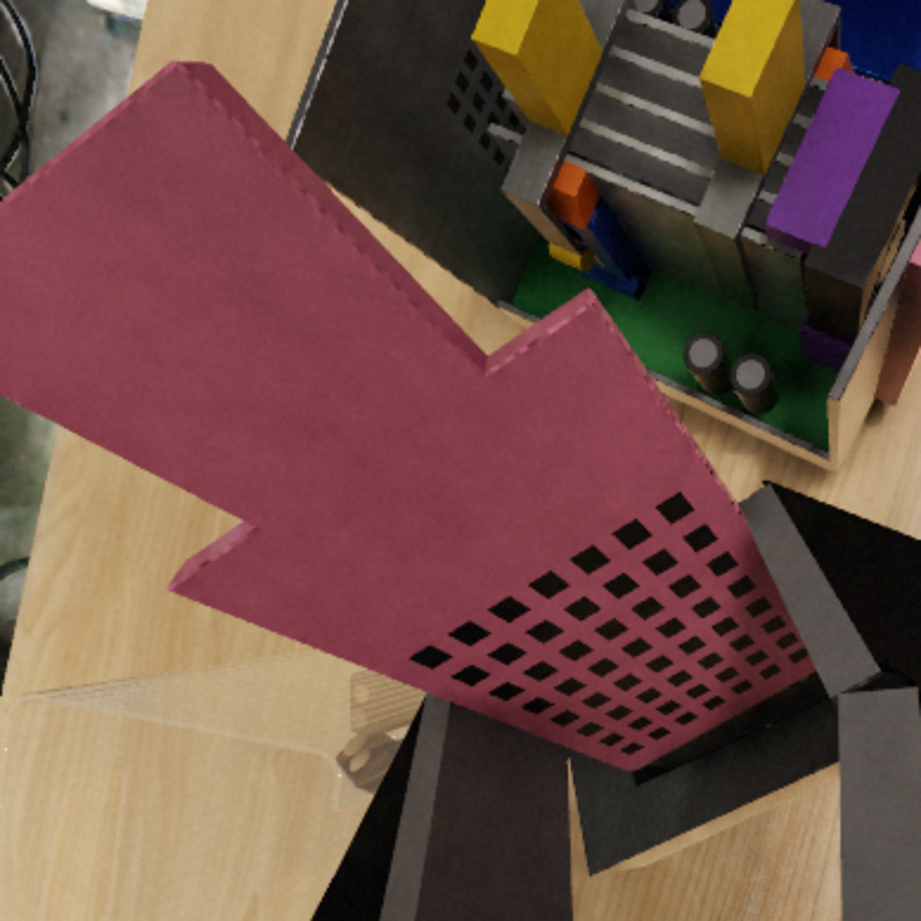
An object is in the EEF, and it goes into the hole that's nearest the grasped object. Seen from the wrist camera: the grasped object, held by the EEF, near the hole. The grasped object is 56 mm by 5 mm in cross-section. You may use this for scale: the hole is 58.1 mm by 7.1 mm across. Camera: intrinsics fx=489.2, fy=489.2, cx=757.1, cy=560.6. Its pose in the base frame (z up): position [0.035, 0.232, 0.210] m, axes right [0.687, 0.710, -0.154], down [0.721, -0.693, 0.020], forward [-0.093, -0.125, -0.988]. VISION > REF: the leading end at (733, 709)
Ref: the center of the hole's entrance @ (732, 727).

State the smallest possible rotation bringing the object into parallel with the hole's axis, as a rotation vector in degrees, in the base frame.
[-3, 13, -6]
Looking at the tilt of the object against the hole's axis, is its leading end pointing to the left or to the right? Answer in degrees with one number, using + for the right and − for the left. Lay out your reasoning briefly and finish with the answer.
Leading end at (733, 709)
50 mm back along its center line: (594, 606)
If it were straight, that would be at (650, 641)
The difference has a component of 66.9 px to the left
At about 6.14 px/mm, that's 66.9 / 6.14 = 10.9 mm
Its tail end leans asin(10.9 / 50) = 13° that way, so its leading end points to the right
=> 13
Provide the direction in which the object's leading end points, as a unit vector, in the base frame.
[0.61, -0.18, -0.77]
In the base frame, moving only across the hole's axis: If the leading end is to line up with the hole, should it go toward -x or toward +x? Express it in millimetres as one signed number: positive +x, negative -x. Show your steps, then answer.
Move to the right ≈ -4.7 mm, along [0.62, 0.78, 0.02]
Move toward the bottom of the picture ≈ 1.0 mm, along [0.68, -0.55, 0.48]
x: -4.7 × 0.62 + 1.0 × 0.68 = -2.2 mm
=> -2.2
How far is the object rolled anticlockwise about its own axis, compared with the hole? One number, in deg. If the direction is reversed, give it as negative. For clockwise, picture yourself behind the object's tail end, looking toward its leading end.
1
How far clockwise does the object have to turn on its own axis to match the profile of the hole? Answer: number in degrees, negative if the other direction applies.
1
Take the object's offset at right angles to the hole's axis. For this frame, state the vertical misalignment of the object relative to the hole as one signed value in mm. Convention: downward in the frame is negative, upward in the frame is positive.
+1.0 mm
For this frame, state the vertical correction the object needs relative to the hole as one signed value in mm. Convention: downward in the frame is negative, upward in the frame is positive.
-1.0 mm
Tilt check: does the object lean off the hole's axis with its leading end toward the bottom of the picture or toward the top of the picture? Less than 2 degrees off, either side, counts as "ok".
down
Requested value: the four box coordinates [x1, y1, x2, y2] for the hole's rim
[629, 669, 837, 786]
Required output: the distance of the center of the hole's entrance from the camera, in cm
13.7 cm
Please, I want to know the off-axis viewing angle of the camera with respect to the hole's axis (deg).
17 degrees
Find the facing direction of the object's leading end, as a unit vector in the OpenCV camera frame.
[0.41, 0.55, 0.73]
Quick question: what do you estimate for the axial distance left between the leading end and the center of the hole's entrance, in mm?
17.9 mm
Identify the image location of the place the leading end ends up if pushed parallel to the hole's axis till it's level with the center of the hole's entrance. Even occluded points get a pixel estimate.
(749, 723)
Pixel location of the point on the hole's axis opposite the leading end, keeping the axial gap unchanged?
(713, 714)
